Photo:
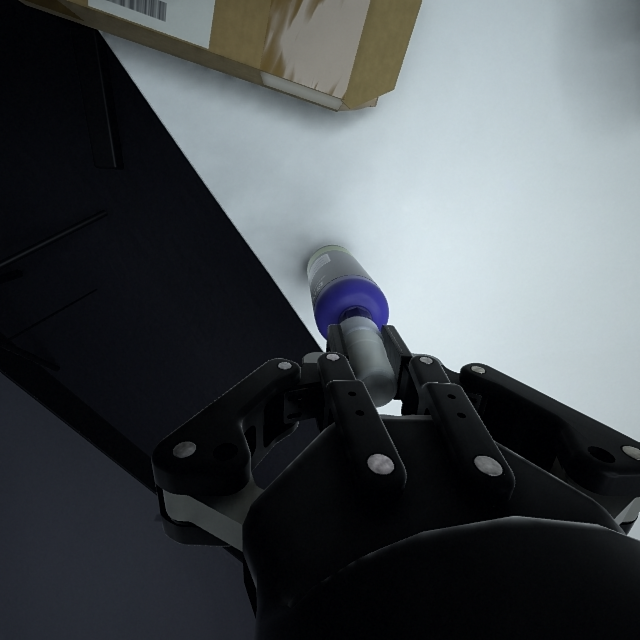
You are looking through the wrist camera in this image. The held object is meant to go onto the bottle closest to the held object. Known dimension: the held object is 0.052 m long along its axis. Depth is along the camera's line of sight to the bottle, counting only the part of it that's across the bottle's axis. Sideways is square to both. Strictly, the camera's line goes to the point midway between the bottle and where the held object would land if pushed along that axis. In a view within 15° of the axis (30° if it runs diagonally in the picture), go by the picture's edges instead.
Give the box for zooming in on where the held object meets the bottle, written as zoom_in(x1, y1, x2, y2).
zoom_in(300, 270, 430, 400)
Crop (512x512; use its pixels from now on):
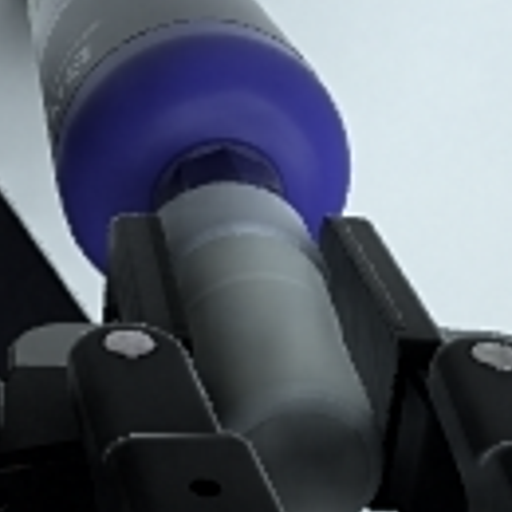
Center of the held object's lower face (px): (222, 265)
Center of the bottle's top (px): (230, 233)
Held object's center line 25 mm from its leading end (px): (253, 351)
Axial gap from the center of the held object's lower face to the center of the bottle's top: 16.6 mm
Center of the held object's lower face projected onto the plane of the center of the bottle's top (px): (203, 218)
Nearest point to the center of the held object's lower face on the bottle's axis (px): (252, 281)

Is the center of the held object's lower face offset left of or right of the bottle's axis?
Left

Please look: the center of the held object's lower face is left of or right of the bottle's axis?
Left

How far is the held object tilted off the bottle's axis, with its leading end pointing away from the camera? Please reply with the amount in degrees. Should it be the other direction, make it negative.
1

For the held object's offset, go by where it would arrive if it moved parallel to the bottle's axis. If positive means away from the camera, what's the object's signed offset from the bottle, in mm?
-4.1 mm
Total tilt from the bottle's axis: 2 degrees
